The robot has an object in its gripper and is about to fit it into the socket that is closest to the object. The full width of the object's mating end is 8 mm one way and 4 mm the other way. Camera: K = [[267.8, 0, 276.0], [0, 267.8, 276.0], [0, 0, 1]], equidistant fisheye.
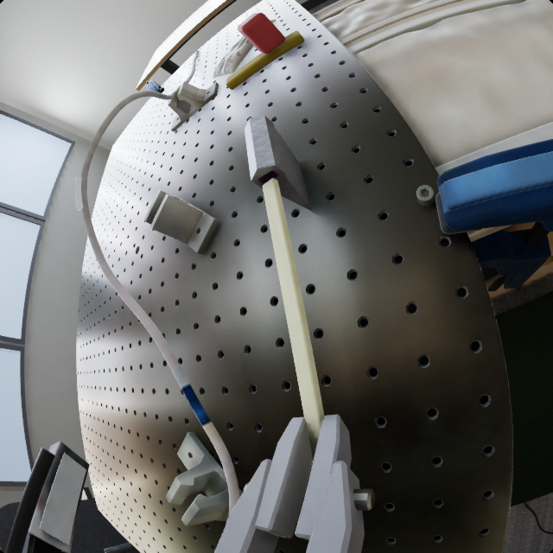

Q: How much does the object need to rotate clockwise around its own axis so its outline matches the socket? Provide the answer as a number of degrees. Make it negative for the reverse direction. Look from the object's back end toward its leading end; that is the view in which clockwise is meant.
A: 9

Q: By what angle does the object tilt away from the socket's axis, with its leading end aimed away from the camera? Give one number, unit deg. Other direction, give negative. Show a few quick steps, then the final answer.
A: If it were straight, the object would be seen about 49° from end-on
It's seen about 54° from end-on
Its back end leans 54 - 49 = 5° further from the camera, so its leading end points nearer to the camera
So: -5

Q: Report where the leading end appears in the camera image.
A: (269, 182)

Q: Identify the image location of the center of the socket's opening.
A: (268, 177)

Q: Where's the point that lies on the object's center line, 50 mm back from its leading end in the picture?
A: (289, 280)

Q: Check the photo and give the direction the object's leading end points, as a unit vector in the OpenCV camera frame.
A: [-0.17, -0.95, 0.27]

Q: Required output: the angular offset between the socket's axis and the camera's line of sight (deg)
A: 48°

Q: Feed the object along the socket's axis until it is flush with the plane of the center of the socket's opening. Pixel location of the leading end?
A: (268, 178)

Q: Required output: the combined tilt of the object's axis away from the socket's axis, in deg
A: 5°
